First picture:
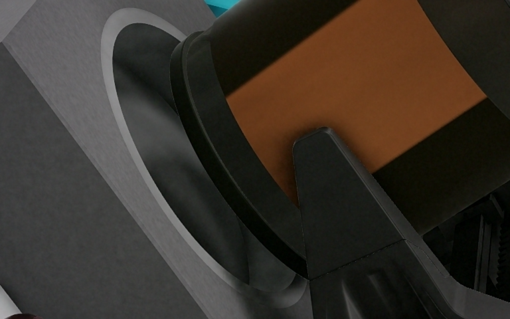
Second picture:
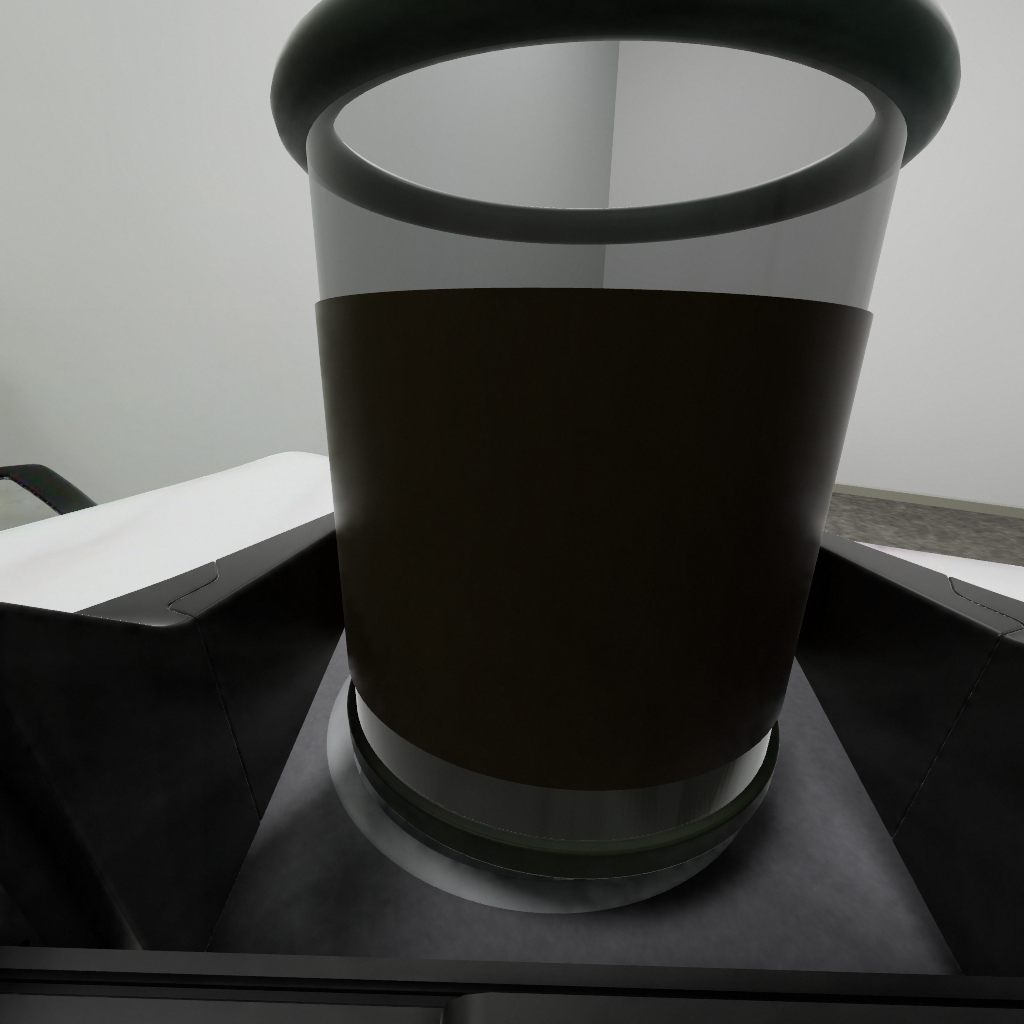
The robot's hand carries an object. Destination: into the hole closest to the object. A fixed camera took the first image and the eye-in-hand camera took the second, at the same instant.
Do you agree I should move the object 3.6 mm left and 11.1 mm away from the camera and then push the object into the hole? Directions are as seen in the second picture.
No. Tilt the object's back end 4 degrees towards the camera, pivoting on its leading end. Then make that move, and slide it straight in.
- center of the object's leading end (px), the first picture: [265, 162]
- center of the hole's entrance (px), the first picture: [208, 155]
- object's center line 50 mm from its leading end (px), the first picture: [405, 65]
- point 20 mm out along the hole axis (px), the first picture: [266, 120]
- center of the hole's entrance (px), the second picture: [539, 697]
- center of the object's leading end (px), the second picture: [555, 690]
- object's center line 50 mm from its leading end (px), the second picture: [569, 456]
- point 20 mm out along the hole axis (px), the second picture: [542, 625]
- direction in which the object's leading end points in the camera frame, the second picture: [-0.03, 0.96, 0.29]
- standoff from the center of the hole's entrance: 11.4 mm
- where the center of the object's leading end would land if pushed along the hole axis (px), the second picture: [553, 732]
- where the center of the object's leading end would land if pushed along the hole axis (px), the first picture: [233, 182]
